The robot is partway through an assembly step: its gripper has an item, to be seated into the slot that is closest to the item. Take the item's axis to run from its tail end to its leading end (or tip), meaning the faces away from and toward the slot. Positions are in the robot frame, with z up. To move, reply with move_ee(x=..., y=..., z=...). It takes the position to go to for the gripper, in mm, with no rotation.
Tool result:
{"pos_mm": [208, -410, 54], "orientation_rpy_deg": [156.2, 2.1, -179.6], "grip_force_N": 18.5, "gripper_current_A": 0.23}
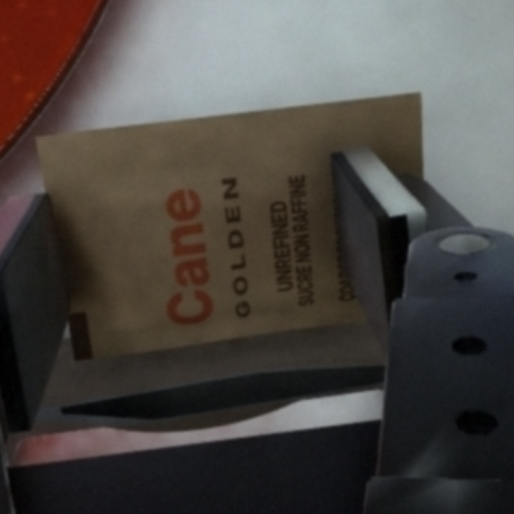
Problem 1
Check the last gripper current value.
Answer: 0.23 A

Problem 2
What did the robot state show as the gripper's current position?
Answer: [208, -410, 54]
